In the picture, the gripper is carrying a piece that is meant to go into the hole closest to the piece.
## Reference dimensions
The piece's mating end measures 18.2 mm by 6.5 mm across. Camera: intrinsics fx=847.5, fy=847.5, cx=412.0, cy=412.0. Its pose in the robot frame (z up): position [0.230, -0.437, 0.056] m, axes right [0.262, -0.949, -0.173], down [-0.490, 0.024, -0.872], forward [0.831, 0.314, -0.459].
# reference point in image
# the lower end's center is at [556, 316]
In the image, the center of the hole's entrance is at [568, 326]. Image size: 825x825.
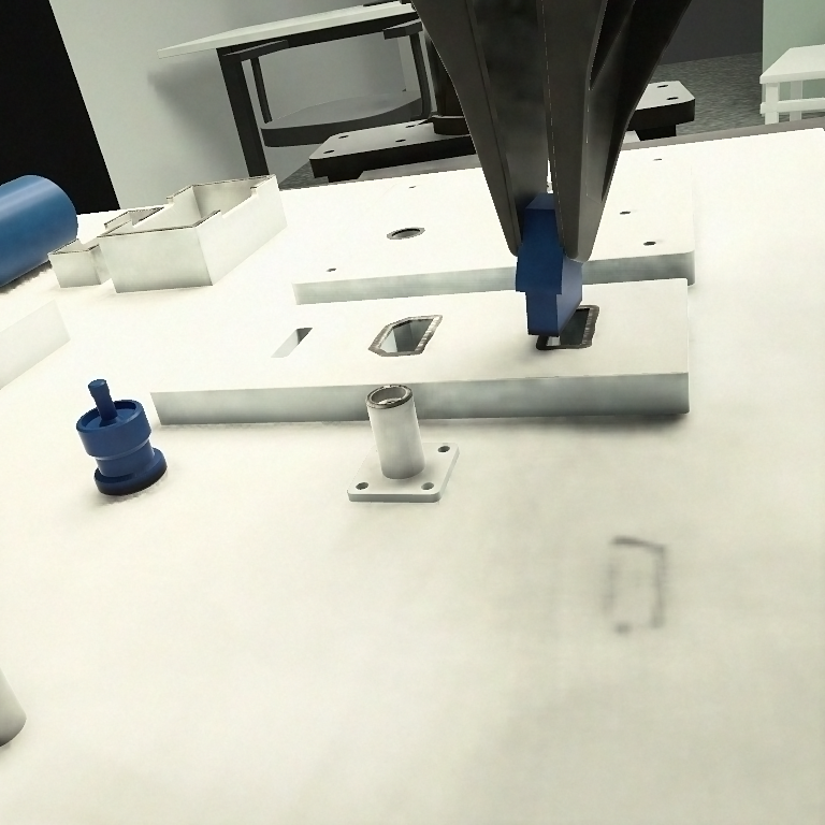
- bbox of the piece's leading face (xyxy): [527, 297, 582, 337]
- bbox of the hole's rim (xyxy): [544, 308, 590, 346]
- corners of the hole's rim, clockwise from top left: [556, 310], [590, 308], [582, 344], [544, 346]
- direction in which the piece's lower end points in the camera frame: [0.13, 0.85, 0.52]
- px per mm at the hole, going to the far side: 1.8
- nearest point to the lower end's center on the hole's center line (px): [567, 313]
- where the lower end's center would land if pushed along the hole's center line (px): [557, 329]
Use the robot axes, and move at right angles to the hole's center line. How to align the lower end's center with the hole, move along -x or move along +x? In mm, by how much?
1 mm +x
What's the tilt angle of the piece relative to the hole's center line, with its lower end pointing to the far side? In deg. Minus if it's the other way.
3.4
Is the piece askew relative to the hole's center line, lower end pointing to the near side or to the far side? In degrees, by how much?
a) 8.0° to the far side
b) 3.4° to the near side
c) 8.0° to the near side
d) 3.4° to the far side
d
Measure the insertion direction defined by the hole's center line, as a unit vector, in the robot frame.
[0.00, 0.00, -1.00]
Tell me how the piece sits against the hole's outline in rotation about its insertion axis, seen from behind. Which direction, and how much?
Clockwise, 10.4 degrees
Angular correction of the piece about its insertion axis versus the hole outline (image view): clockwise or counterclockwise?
counterclockwise
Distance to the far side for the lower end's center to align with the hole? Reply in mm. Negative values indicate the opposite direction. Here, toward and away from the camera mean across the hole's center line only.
1
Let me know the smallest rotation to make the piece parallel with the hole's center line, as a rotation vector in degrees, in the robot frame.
[-3, 3, 0]
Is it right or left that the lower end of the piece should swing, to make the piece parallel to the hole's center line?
right
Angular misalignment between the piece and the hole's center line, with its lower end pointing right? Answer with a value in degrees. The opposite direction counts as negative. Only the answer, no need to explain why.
-3.0
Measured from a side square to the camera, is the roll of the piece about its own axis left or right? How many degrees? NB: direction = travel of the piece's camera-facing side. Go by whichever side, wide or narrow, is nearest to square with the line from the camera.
18.2° left
